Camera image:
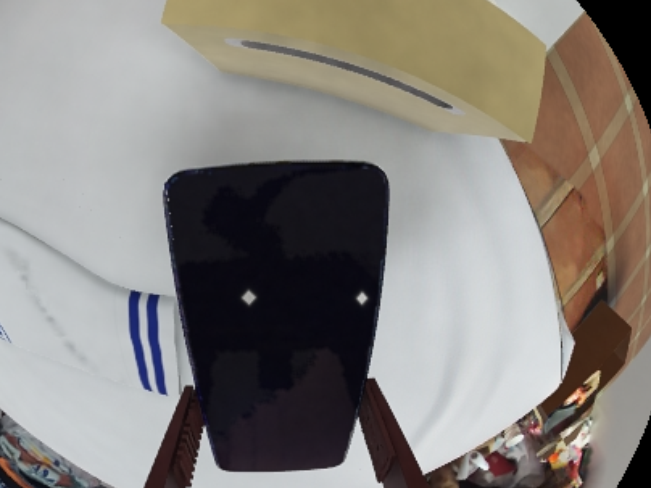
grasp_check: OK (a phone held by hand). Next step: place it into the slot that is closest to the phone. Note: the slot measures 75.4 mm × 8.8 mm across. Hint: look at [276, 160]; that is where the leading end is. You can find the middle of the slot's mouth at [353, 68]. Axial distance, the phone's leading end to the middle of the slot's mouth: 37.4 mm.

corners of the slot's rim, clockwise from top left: [238, 39], [456, 108], [444, 109], [242, 47]
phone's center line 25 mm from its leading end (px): [279, 237]
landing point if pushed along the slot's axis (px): [302, 48]
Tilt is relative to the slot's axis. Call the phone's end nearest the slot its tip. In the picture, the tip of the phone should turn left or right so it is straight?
right
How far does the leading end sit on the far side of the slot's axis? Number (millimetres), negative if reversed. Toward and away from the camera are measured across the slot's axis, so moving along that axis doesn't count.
-8.6
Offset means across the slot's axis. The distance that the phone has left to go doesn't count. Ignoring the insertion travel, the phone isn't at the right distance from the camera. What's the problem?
It's too close to the camera.
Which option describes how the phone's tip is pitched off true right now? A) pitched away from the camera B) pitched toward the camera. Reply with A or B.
A
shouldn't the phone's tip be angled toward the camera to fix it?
yes
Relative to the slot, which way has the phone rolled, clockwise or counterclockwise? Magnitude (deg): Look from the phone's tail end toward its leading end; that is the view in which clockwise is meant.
3.9° clockwise
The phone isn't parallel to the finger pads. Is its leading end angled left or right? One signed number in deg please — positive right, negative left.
0.3
